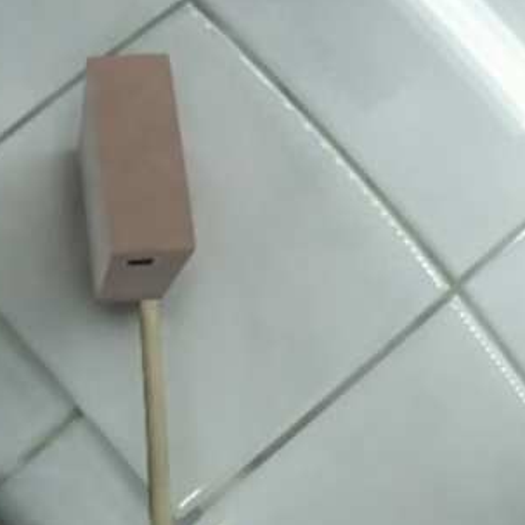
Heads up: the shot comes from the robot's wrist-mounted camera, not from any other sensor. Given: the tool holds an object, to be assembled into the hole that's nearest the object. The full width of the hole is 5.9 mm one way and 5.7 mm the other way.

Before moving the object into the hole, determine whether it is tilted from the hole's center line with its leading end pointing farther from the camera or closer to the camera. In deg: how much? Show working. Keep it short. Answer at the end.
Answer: If it were straight, the object would be seen about 80° from end-on
It's seen about 65° from end-on
Its back end leans 80 - 65 = 15° closer to the camera, so its leading end points farther from the camera
Final answer: 15 degrees farther
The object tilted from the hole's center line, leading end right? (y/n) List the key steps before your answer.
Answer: Leading end at (148, 304)
30 mm back along its center line: (156, 439)
If it were straight, that would be at (162, 445)
The difference has a component of 5.4 px left
At about 4.88 px/mm, that's 5.4 / 4.88 = 1.1 mm
Its back end leans asin(1.1 / 30) = 2° that way, so its leading end points right
Final answer: yes
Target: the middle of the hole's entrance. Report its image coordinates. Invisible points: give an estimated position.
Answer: (140, 262)
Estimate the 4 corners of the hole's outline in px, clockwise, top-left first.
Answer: (128, 260), (156, 258), (153, 264), (125, 266)
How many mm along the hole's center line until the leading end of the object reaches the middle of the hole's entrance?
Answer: 9.2 mm
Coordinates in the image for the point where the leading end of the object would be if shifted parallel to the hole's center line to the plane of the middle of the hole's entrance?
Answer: (143, 262)
